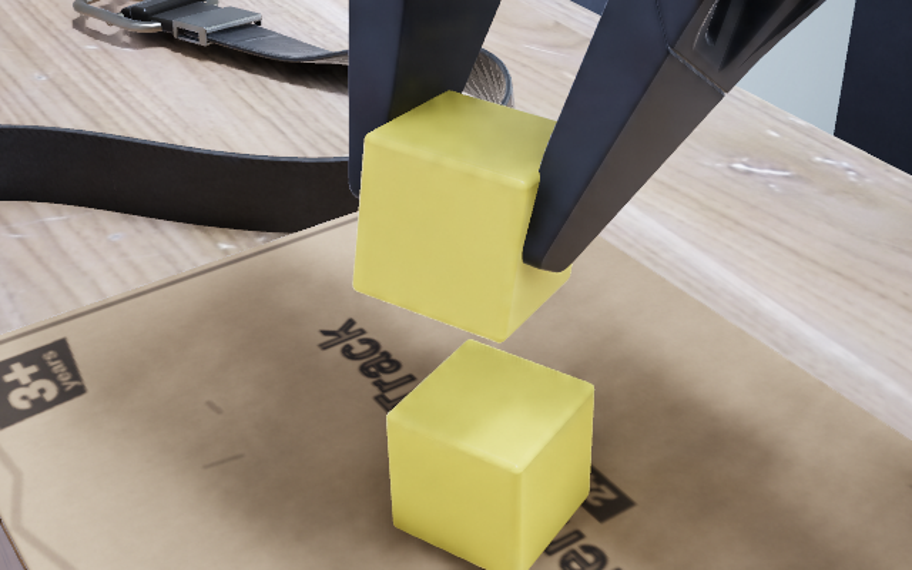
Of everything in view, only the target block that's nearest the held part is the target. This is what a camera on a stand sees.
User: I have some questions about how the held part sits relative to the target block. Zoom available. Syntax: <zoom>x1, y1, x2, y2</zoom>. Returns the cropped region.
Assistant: <zoom>220, 90, 700, 570</zoom>
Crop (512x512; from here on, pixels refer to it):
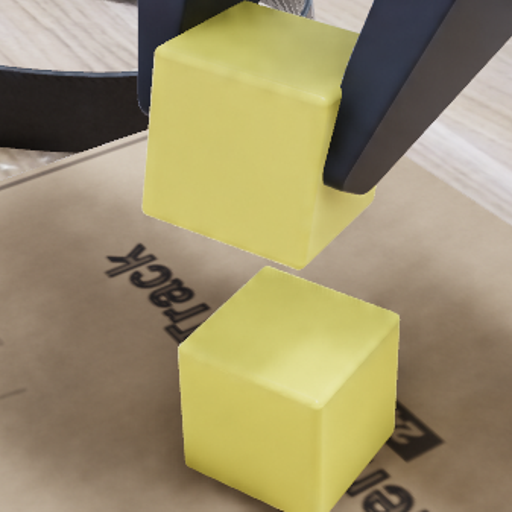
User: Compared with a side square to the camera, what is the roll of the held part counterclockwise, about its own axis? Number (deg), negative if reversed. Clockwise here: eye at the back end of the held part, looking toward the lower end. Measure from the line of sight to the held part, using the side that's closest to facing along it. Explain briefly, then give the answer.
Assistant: Across its lower end, its midline runs from [184, 182] to [340, 236]
Square to the camera, that would run from [172, 197] to [348, 220]
So it's rolled about 24° clockwise
Final answer: -24
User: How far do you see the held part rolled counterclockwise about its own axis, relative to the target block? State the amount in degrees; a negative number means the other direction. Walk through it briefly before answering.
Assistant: Across its lower end, its midline runs from [184, 182] to [340, 236]
Matched to the target block, that would run from [188, 179] to [336, 240]
So it's rolled about 5° counterclockwise
Final answer: 5
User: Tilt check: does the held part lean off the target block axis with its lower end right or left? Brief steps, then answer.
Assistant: Lower end at [260, 208]
20 mm back along its center line: [277, 80]
If it were straight, that would be at [257, 85]
The difference has a component of 19.4 px right
At about 7.36 px/mm, that's 19.4 / 7.36 = 2.6 mm
Its back end leans asin(2.6 / 20) = 7° that way, so its lower end points left
Final answer: Left
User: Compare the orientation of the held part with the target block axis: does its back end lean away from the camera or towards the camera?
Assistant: Away
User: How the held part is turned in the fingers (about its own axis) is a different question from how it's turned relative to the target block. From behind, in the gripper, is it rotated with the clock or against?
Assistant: against
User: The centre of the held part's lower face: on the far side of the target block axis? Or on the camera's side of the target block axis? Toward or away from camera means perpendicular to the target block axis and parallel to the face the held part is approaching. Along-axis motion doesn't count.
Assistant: Camera's side
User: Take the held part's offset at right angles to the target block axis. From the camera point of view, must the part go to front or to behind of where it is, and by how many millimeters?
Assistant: To behind, 0.8 mm
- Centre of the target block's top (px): [290, 328]
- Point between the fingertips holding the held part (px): [265, 159]
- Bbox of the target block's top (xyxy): [173, 261, 403, 406]
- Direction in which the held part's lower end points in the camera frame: [-0.11, 0.87, 0.47]
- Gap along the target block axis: 22.7 mm
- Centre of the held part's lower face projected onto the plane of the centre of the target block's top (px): [262, 332]
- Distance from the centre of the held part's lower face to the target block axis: 4.2 mm
